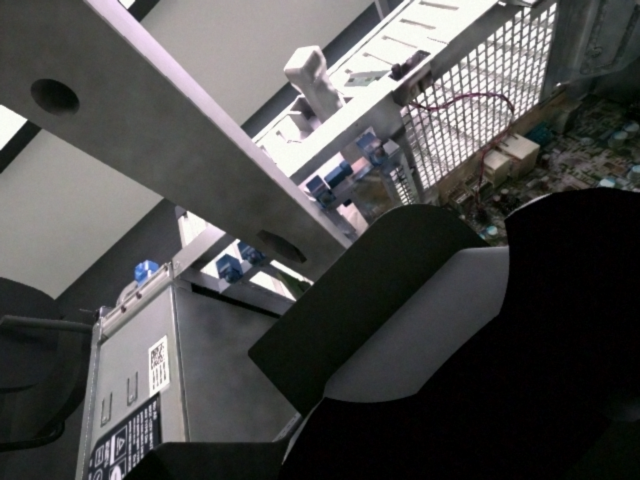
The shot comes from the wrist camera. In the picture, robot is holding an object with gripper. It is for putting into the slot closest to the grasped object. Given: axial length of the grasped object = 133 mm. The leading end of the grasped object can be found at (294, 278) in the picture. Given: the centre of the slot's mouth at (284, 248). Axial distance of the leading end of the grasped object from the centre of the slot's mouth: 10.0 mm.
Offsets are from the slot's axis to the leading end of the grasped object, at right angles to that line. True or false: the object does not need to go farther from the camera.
True
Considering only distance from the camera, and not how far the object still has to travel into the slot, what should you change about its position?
Move it closer to the camera
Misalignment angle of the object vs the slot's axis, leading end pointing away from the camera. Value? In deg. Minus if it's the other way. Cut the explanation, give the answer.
-8
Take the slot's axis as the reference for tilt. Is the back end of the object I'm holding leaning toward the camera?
No.
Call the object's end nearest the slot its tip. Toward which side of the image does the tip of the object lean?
Left
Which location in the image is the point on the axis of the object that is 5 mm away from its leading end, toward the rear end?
(300, 286)
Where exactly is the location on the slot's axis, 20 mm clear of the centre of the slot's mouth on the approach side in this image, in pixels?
(301, 283)
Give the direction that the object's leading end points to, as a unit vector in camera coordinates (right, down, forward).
[-0.62, -0.63, 0.46]
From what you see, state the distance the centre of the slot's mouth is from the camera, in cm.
11.8 cm
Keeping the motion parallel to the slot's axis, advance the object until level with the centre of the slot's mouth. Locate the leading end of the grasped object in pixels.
(286, 262)
